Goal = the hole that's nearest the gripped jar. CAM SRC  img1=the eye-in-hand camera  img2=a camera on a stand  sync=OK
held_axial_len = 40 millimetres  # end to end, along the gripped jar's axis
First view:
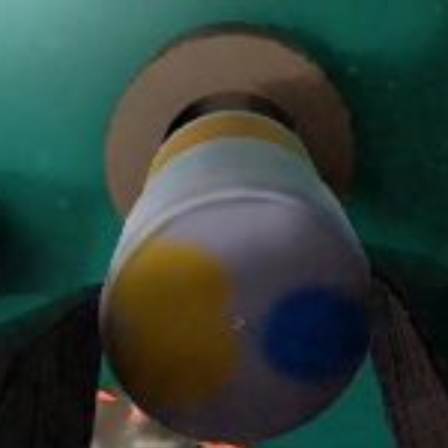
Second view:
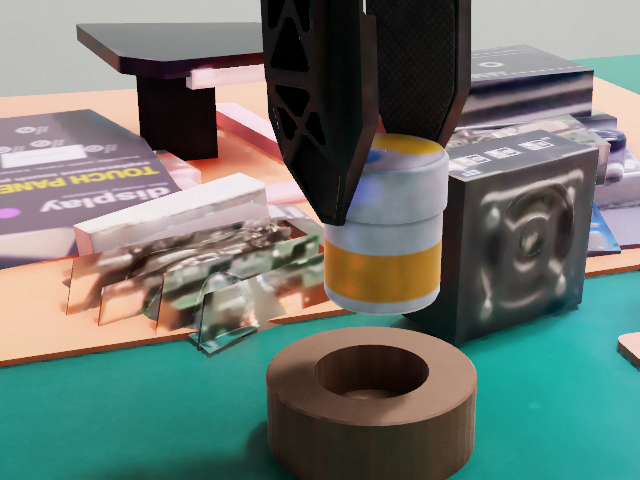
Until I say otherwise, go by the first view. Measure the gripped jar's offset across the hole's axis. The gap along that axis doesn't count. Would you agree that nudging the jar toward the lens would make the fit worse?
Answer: Yes

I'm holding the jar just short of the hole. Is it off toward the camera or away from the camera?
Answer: It's off toward the camera.

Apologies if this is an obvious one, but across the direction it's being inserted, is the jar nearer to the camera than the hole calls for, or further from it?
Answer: nearer
